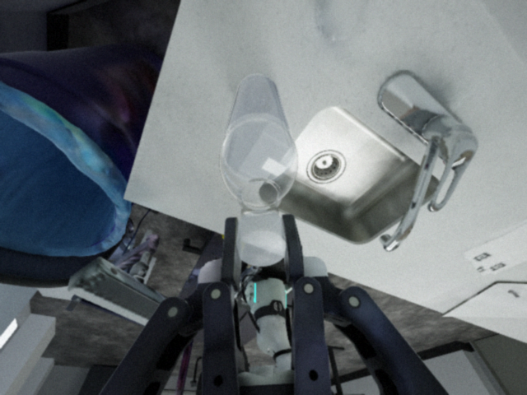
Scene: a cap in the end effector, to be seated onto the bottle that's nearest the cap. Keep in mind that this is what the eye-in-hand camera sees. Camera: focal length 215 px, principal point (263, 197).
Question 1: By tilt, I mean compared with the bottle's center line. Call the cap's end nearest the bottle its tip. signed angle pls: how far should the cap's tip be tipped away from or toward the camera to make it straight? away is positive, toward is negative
-7°
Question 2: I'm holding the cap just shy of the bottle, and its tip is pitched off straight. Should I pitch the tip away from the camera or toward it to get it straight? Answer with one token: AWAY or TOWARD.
TOWARD
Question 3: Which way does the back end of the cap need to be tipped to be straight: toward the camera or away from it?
The back end needs to be tipped away from the camera.
